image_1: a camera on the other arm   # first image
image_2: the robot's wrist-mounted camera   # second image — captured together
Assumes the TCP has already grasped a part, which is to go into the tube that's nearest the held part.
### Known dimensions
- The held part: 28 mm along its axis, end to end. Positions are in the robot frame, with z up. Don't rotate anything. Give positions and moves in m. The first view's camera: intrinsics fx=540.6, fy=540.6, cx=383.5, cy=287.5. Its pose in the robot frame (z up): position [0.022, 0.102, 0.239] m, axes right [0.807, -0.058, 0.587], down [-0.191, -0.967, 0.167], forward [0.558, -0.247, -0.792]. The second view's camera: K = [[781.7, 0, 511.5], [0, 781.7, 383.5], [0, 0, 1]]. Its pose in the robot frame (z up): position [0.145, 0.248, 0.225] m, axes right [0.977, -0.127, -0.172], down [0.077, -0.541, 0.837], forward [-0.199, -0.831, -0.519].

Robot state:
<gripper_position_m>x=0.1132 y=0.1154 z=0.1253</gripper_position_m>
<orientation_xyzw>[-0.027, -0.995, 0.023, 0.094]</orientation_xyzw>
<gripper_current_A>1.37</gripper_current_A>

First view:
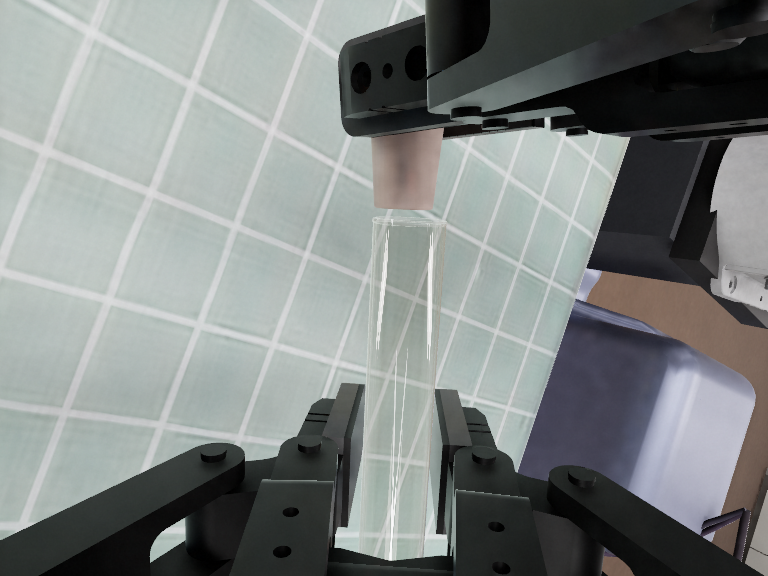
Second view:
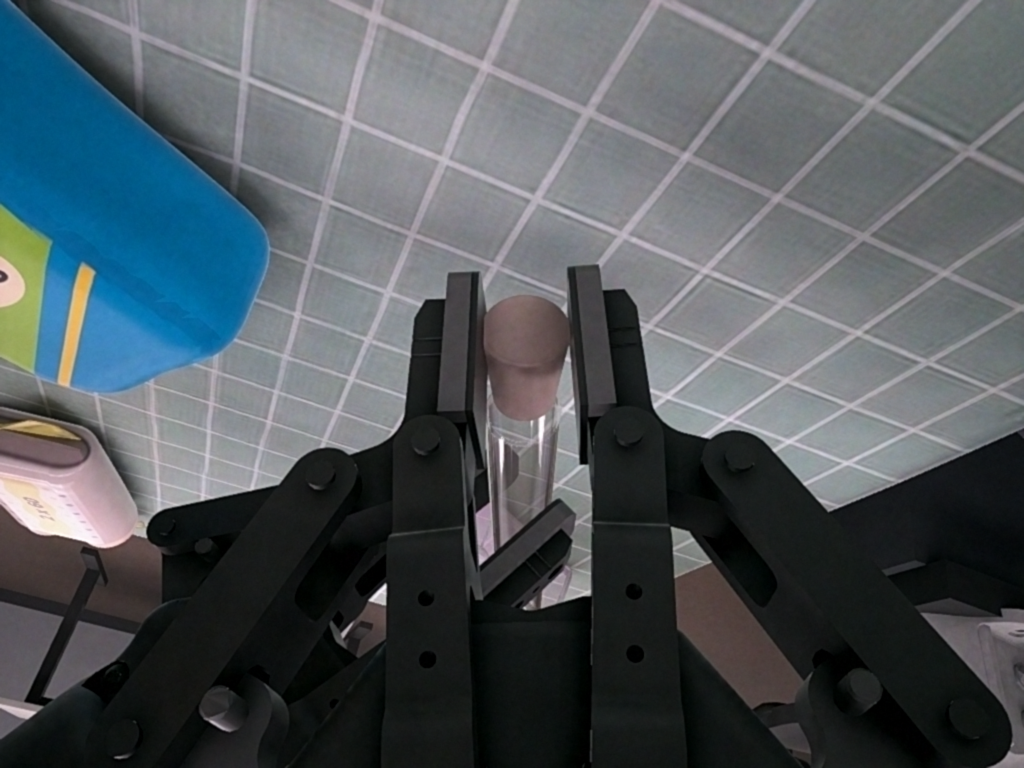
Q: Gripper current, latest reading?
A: 1.37 A

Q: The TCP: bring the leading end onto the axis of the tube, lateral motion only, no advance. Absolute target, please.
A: x=0.1133 y=0.1154 z=0.1281

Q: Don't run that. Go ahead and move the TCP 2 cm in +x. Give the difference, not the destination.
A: x=0.0200 y=0.0000 z=0.0000
